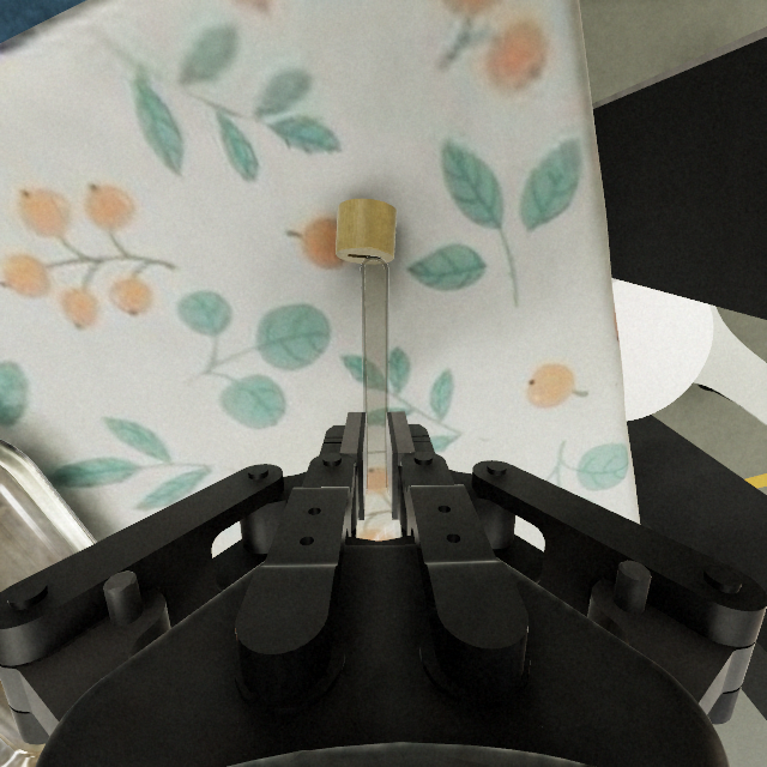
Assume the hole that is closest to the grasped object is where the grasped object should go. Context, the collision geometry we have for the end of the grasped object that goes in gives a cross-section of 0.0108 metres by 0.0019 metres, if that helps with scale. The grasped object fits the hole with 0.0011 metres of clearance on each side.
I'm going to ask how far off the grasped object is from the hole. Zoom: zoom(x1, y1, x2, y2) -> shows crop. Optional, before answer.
zoom(310, 230, 430, 350)
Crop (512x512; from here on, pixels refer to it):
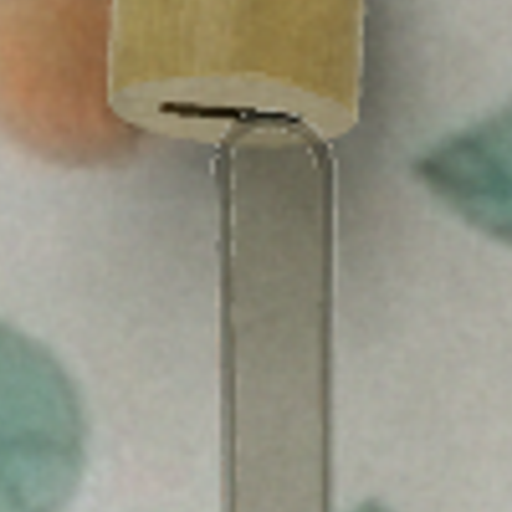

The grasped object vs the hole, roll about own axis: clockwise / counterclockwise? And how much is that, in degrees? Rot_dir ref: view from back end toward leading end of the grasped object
14° clockwise

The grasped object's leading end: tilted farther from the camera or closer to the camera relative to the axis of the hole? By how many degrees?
1° farther

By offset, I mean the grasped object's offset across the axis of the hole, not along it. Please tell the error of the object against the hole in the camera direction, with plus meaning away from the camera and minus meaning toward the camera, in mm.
-4.3 mm

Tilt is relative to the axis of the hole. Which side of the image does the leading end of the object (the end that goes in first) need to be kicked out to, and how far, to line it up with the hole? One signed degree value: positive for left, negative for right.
-4°

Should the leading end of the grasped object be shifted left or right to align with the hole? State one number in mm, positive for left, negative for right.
3.7

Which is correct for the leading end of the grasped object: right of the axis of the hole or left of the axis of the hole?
right
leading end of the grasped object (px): [274, 111]
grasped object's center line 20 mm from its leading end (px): [275, 341]
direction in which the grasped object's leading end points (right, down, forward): [-0.01, -1.00, 0.00]
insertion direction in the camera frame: [0.06, -1.00, -0.03]
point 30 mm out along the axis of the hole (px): [212, 449]

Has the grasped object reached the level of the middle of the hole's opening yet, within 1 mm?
yes
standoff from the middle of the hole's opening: 0.7 mm
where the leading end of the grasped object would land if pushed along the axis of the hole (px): [274, 103]
